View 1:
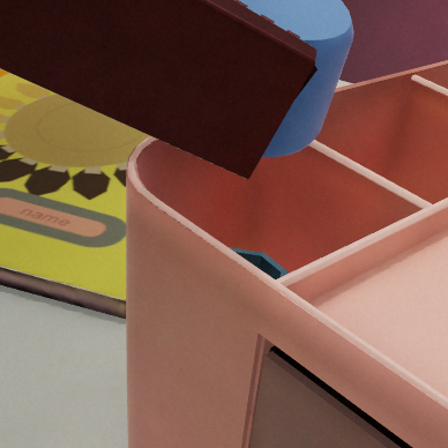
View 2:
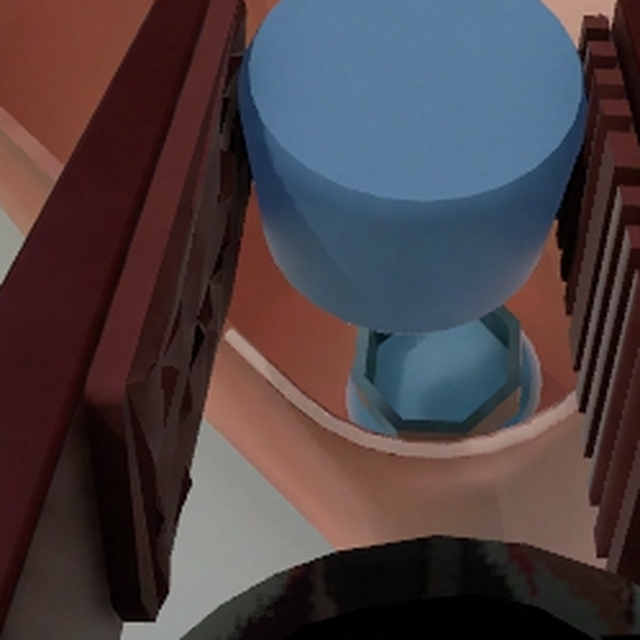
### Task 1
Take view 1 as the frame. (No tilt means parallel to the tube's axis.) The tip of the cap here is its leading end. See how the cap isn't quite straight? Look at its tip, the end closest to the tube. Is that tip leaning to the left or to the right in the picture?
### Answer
Left
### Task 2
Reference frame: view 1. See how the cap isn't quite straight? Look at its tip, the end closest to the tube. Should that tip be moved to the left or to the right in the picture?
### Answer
Right
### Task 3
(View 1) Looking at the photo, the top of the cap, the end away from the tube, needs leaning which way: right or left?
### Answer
left
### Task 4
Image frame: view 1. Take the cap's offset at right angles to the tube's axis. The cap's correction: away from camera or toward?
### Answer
Toward the camera.
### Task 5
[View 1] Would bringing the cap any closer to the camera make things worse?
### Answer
No
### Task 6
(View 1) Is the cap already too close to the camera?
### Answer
No
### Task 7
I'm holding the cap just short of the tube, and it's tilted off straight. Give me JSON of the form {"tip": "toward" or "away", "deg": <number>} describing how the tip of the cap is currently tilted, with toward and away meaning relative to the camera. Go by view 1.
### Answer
{"tip": "away", "deg": 8}
